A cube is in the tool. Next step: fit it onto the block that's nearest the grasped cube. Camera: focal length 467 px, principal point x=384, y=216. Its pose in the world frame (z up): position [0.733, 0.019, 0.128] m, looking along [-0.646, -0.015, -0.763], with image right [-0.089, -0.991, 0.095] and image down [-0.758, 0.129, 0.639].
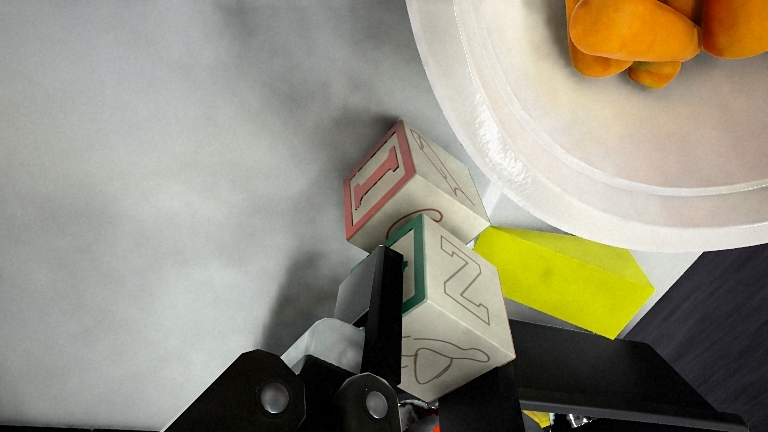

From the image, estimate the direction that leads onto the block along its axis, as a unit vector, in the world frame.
[0.00, 0.00, -1.00]
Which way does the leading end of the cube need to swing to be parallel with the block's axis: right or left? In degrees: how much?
left, 7 degrees
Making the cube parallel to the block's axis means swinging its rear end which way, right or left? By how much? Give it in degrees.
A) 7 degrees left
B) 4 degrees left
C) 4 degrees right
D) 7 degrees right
D
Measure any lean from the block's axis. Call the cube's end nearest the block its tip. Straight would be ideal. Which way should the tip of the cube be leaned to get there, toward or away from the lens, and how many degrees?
Toward the lens, 2°
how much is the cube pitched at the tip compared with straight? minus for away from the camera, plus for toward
-2°
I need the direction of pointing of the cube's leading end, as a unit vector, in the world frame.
[-0.02, -0.13, -0.99]
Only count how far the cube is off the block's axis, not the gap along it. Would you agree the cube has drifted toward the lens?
No
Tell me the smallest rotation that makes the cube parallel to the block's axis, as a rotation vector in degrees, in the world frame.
[8, -1, 0]
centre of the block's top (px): x=419, y=233
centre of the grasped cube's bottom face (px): x=423, y=268
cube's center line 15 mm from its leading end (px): x=425, y=309
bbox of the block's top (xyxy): [344, 171, 492, 282]
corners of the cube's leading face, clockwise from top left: x=350, y=268, x=422, y=211, x=498, y=268, x=424, y=315
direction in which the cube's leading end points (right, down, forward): [0.04, -0.63, 0.77]
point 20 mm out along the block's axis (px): x=431, y=285
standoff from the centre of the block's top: 6.1 mm
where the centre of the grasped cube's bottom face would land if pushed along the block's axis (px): x=420, y=253
